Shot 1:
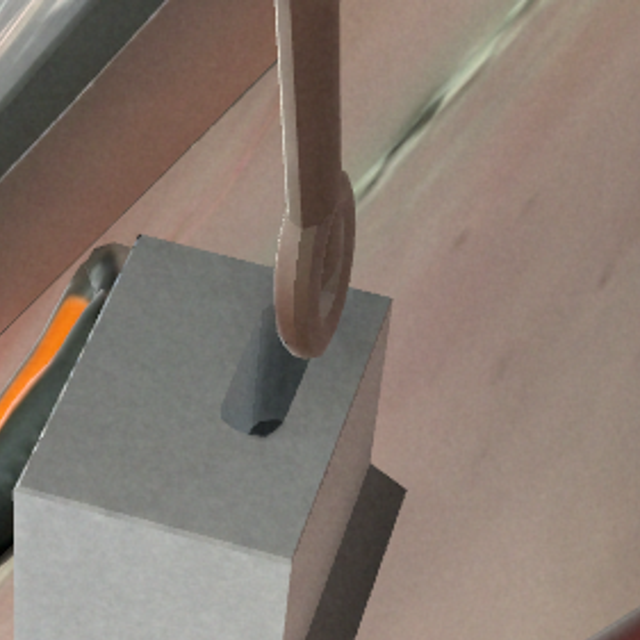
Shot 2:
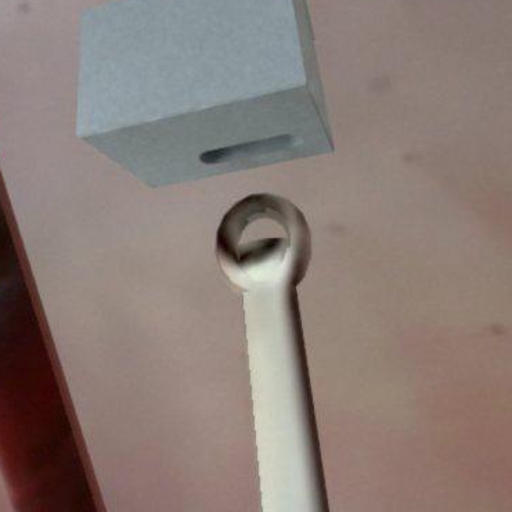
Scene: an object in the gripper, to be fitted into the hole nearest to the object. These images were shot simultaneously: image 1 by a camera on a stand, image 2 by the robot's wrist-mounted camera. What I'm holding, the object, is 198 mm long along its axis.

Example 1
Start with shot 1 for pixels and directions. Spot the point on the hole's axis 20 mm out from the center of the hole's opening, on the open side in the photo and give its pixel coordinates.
[280, 273]
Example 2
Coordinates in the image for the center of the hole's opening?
[271, 367]
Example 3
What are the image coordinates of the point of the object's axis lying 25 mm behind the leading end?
[313, 210]
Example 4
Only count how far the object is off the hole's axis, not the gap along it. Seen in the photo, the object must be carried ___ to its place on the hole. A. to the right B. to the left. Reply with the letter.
B
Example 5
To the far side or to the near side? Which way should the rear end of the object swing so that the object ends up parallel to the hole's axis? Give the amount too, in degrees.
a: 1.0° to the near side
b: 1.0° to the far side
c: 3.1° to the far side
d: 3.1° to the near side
d
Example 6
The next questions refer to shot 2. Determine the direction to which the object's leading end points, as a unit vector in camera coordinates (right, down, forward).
[-0.07, -0.82, 0.57]
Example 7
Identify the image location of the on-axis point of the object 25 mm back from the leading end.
[265, 282]
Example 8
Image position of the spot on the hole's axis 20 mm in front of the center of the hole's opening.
[258, 220]
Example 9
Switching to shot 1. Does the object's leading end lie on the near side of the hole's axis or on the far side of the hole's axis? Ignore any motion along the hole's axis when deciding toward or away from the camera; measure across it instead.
near side
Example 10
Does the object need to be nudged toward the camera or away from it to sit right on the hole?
Away from it
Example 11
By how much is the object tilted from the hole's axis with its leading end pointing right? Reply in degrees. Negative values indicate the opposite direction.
6.4
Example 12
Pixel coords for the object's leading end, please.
[318, 340]
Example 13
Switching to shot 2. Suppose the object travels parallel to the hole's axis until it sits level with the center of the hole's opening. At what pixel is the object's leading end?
[251, 159]
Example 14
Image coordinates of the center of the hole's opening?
[249, 149]
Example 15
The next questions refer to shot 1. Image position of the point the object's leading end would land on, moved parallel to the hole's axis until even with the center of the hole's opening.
[313, 386]
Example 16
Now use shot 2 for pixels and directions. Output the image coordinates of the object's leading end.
[254, 193]
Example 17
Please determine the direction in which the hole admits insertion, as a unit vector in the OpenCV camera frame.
[-0.09, -0.88, 0.46]
